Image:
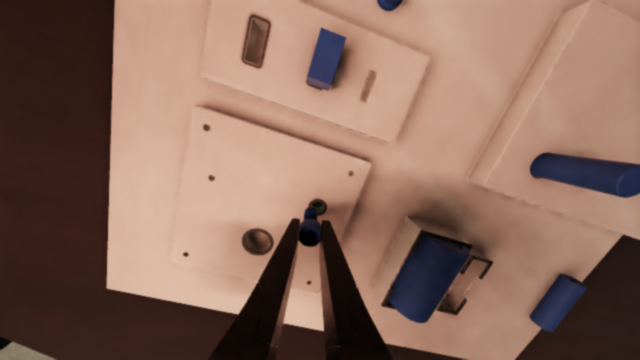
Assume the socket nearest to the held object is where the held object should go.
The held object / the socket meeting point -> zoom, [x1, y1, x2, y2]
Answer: [250, 160, 350, 260]
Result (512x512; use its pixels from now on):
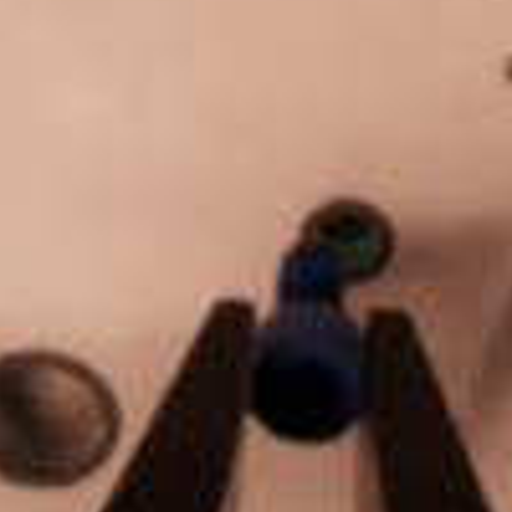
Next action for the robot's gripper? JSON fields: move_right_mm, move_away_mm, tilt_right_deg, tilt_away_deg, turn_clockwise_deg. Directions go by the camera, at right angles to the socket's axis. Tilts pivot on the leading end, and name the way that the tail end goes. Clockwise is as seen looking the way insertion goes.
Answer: {"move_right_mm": 4.8, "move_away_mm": -2.3, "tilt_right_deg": 0, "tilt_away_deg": 0, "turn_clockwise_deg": 0}
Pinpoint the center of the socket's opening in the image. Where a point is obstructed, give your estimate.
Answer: [346, 243]
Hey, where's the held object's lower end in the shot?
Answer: [309, 270]
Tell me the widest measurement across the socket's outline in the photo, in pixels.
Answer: 68
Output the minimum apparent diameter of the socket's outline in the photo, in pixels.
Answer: 62
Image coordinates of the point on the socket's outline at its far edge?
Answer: [346, 274]
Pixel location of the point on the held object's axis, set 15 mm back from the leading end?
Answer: [309, 329]
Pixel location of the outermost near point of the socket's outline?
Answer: [345, 212]
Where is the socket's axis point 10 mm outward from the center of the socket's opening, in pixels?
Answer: [348, 279]
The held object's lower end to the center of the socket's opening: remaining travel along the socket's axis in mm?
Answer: 2.7 mm
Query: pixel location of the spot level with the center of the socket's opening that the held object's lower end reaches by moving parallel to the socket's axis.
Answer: [310, 260]
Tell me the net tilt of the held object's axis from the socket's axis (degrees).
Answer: 0
